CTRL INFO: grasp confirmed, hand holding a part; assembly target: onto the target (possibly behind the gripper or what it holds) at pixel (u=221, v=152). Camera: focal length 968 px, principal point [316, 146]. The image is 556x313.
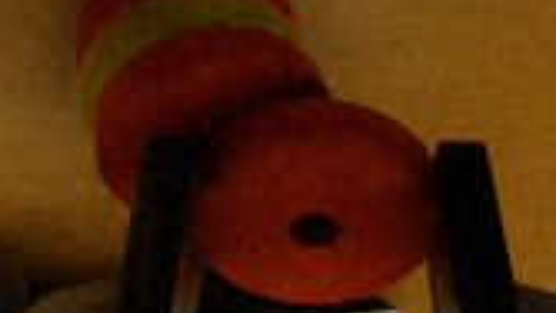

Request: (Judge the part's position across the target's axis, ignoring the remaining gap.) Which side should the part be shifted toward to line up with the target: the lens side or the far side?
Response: the lens side
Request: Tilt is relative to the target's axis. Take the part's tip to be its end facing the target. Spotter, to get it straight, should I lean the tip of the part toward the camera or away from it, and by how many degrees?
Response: Toward the camera, 8°
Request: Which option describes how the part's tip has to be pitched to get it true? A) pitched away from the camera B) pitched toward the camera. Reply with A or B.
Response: B
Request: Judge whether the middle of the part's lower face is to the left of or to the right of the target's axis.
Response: Right
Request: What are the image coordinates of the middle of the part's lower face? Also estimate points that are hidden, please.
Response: [315, 185]
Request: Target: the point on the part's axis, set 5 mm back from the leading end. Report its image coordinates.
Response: [315, 209]
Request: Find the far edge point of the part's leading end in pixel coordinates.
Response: [331, 263]
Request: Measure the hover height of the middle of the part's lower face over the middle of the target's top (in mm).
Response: 7.5 mm
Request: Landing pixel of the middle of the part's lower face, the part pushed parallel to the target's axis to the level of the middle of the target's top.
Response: [303, 150]
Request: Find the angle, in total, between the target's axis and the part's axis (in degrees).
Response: 16°
